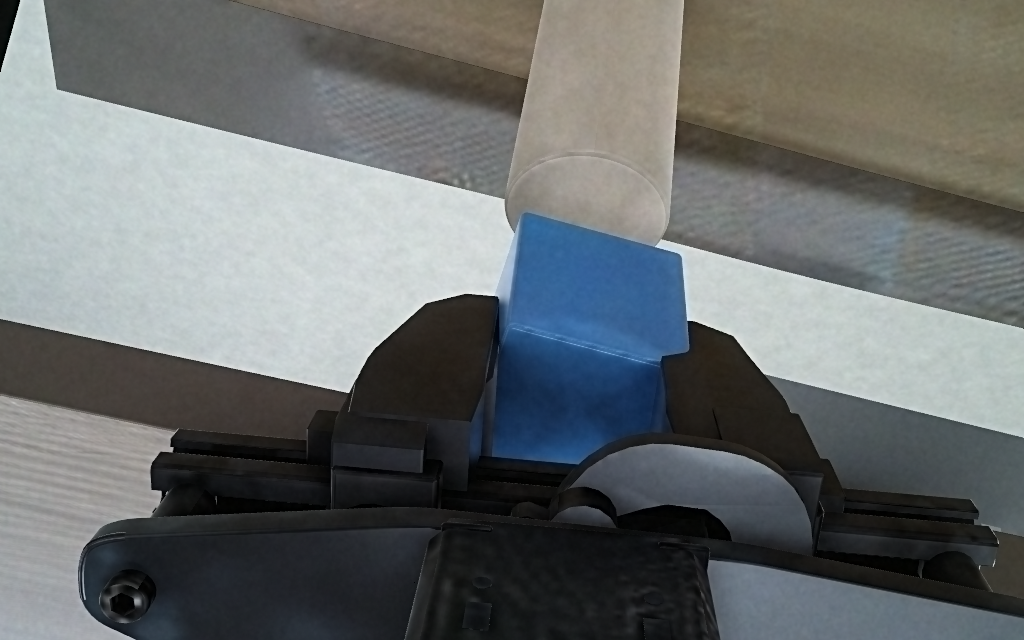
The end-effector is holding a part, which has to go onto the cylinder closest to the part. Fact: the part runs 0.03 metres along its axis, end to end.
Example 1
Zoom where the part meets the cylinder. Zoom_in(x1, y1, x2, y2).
zoom_in(290, 0, 840, 550)
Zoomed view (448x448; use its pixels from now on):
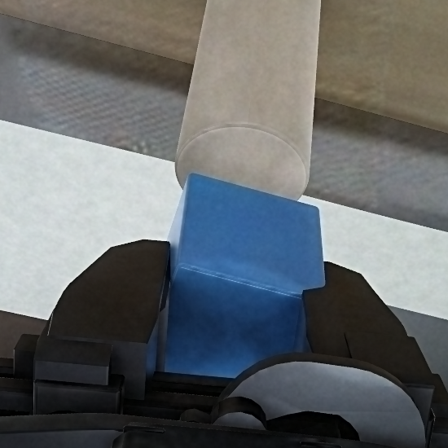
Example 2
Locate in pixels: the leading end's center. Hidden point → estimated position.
(234, 243)
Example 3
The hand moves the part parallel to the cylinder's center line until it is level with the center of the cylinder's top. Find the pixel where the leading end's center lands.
(243, 176)
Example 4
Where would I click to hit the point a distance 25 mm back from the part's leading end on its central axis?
(230, 324)
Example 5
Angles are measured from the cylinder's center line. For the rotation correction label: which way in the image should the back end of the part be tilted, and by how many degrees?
Left, 3°
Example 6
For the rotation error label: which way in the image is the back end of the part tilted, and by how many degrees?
Right, 3°
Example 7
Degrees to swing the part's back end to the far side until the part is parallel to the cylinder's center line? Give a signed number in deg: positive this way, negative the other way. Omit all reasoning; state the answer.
+14
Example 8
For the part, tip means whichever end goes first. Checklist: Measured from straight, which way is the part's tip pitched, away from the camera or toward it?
The tip is pitched 14° away from the camera.
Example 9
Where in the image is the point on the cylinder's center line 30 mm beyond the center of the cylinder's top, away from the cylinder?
(226, 283)
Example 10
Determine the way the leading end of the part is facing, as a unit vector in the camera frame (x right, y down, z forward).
[0.08, -0.60, 0.79]
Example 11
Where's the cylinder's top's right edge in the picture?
(308, 184)
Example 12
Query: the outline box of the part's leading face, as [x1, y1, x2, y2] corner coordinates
[153, 170, 320, 309]
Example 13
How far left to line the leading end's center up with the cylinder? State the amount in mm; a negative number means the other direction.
+0.5
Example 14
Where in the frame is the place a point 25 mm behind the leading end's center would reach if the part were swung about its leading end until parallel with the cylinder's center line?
(220, 344)
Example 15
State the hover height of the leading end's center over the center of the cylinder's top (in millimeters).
19.6 mm
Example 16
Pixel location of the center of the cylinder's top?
(240, 176)
